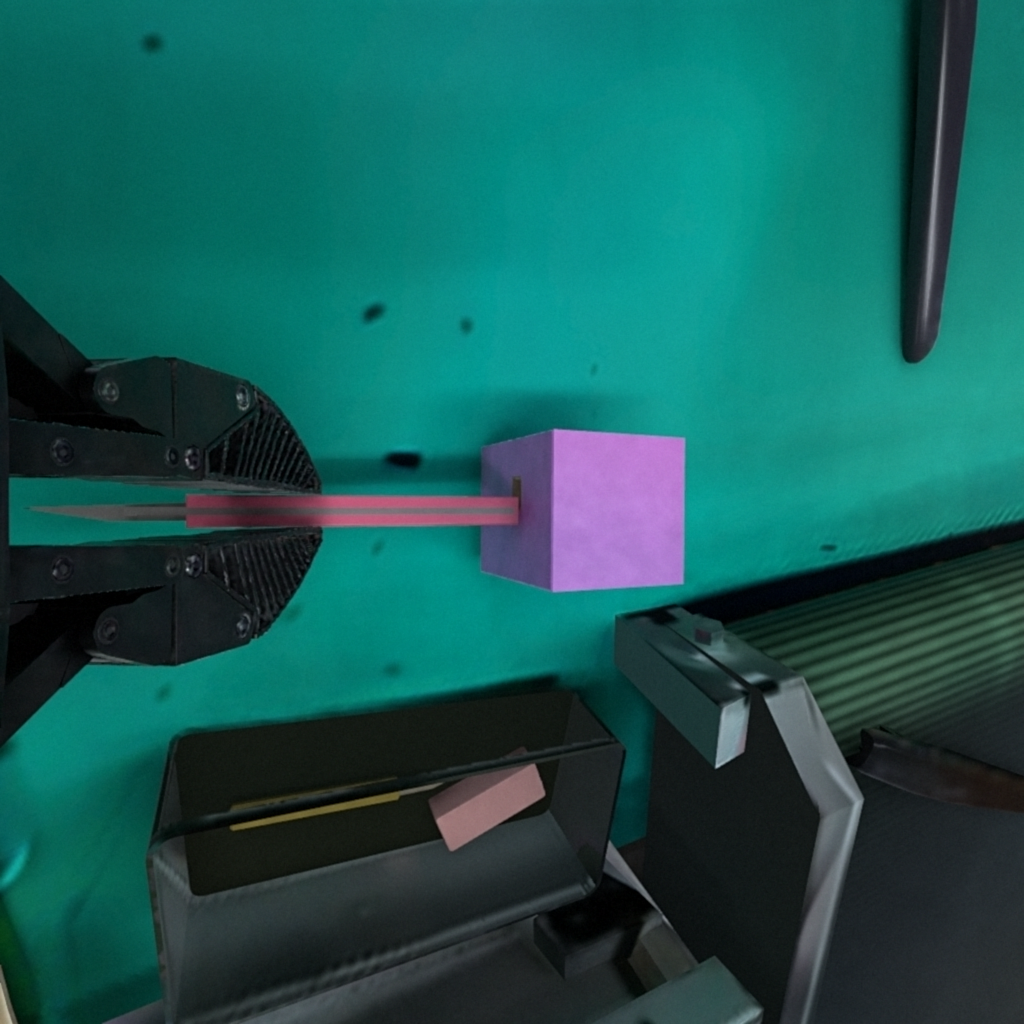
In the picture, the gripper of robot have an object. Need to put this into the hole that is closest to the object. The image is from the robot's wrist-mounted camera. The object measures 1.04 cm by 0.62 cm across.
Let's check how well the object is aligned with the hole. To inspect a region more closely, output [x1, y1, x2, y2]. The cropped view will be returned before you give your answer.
[450, 440, 570, 560]
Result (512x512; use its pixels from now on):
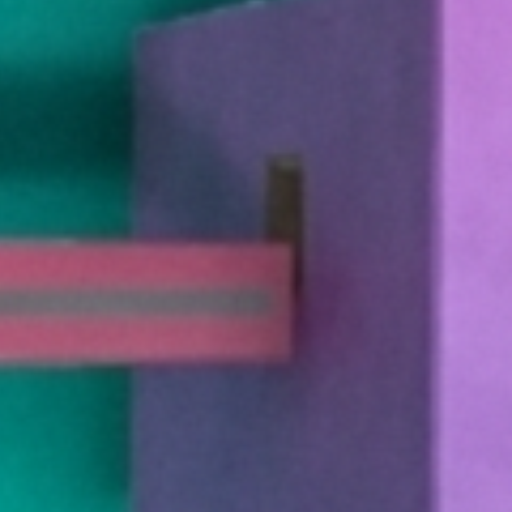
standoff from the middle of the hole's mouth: 1.3 mm
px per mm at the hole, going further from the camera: 4.7
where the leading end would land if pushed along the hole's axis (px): (295,301)
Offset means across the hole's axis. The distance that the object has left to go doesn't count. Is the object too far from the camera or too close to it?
Too close to the camera, by 2.4 mm.
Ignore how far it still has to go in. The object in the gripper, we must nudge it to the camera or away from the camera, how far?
Away from the camera, 2.4 mm.
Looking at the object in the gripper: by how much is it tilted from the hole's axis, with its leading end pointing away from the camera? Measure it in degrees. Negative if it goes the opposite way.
-3
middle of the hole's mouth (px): (285,229)
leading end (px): (282,301)
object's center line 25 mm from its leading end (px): (9,302)
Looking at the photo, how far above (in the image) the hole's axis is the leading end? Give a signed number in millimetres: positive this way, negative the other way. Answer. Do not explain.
-6.4
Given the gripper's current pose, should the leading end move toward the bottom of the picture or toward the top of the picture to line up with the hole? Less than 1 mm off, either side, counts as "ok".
up
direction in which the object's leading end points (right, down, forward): [0.93, 0.00, 0.36]
